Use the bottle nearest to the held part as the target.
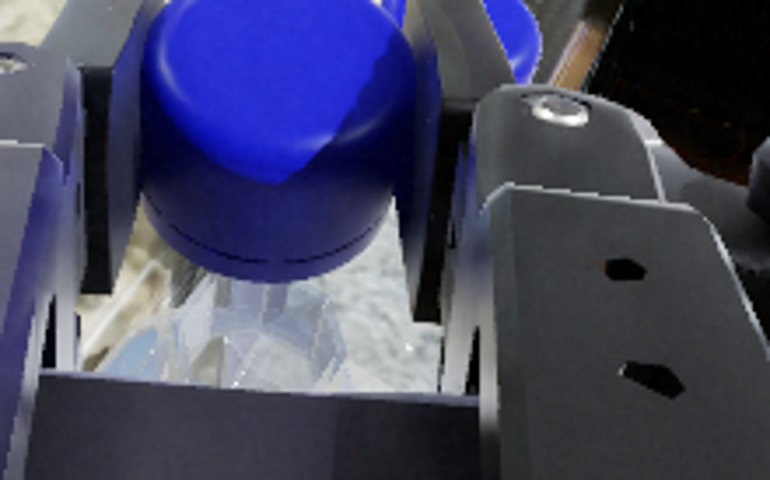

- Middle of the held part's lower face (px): (264, 175)
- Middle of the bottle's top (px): (259, 337)
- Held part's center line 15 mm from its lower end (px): (277, 85)
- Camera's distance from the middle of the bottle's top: 14.8 cm
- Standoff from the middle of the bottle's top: 30.8 mm
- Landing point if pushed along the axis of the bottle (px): (245, 317)
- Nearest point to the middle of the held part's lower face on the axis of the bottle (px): (281, 196)

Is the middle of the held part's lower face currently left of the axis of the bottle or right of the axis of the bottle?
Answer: Left

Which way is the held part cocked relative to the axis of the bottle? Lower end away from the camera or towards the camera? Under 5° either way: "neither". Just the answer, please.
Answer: neither

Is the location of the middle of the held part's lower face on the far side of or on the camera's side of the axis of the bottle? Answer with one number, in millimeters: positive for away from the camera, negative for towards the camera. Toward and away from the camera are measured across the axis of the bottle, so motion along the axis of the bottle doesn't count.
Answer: +2.6

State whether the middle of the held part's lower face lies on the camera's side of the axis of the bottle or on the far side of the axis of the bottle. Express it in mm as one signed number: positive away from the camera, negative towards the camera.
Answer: +2.6
